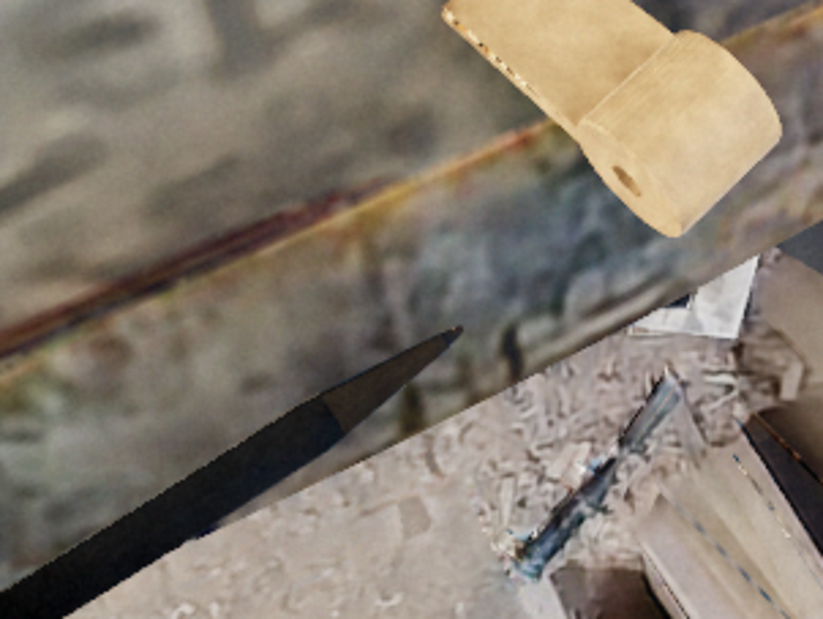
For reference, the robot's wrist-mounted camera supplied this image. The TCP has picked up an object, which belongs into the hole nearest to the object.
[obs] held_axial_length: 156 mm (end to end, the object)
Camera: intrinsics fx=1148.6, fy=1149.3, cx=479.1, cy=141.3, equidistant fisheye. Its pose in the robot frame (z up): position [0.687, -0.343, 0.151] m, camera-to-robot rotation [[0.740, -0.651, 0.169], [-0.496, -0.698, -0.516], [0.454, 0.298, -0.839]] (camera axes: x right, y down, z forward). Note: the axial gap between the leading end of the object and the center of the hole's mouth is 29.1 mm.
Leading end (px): (462, 328)
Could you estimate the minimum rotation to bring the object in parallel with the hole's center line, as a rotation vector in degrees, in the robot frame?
[0, -1, 11]
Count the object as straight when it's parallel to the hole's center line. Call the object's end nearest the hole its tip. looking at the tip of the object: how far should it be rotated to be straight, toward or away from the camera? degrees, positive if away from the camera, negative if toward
-8.2°
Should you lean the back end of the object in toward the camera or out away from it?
away
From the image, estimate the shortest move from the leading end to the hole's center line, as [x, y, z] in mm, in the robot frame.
[0.0, -0.5, 0.0]
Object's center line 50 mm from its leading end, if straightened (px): (175, 579)
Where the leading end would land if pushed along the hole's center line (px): (626, 179)
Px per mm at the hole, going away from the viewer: 1.8
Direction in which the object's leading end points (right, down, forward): [0.81, -0.51, 0.29]
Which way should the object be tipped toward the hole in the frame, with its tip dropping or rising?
rising
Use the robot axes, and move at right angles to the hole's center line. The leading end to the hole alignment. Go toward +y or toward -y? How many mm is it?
-y, 0.5 mm
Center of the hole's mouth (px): (627, 181)
